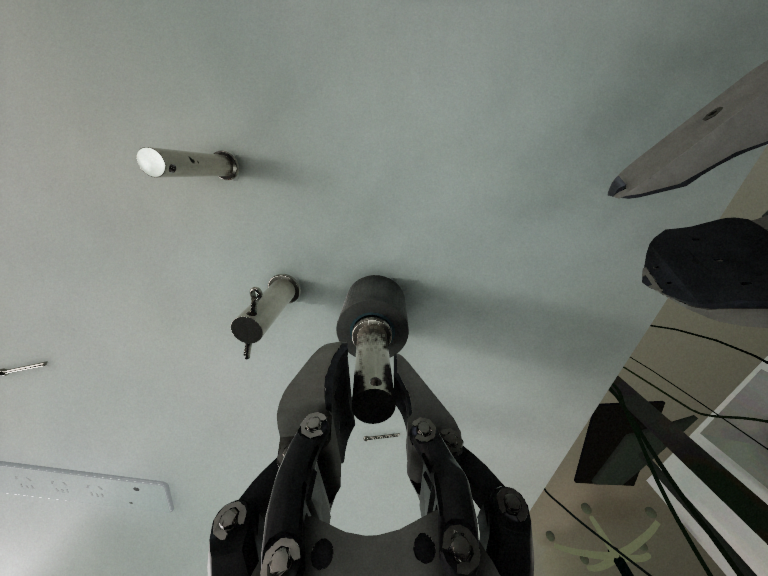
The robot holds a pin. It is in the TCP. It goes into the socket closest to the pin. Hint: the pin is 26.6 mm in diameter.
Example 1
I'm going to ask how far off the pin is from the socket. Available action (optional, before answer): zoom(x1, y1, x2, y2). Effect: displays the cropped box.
zoom(250, 260, 440, 450)
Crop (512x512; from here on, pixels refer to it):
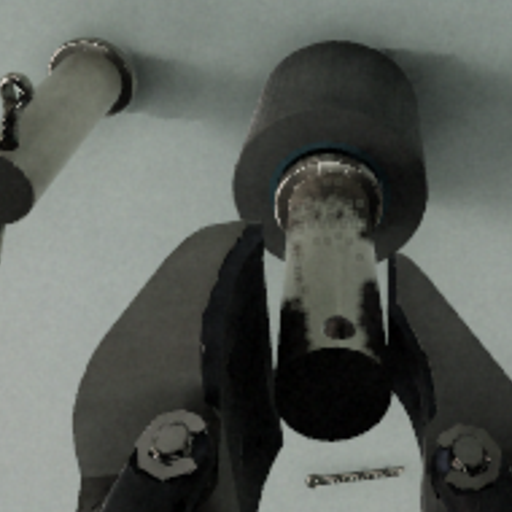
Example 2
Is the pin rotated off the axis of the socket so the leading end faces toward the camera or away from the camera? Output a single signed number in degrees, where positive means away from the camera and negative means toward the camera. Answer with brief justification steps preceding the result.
If it were straight, the pin would be seen about 34° from end-on
It's seen about 29° from end-on
Its tail end leans 34 - 29 = 5° toward the camera, so its leading end points away from the camera
Answer: 5
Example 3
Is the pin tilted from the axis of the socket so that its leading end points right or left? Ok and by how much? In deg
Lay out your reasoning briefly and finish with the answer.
Leading end at [328, 201]
50 mm back along its center line: [331, 336]
If it were straight, that would be at [311, 352]
The difference has a component of 18.1 px right
At about 5.46 px/mm, that's 18.1 / 5.46 = 3.3 mm
Its tail end leans asin(3.3 / 50) = 4° that way, so its leading end points left
Answer: Left, 4 deg
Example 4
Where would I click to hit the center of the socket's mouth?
[329, 194]
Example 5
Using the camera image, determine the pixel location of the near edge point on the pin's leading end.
[333, 152]
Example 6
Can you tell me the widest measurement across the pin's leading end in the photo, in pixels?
107 px
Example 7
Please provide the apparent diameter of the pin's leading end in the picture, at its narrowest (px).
94 px
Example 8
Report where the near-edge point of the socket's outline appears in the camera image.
[335, 148]
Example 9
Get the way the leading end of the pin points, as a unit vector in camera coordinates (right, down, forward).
[-0.05, -0.33, 0.94]
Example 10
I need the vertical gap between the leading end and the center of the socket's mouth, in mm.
5.5 mm
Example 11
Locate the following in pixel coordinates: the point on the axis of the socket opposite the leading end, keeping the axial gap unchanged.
[328, 207]
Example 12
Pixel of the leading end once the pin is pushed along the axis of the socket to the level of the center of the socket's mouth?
[330, 189]
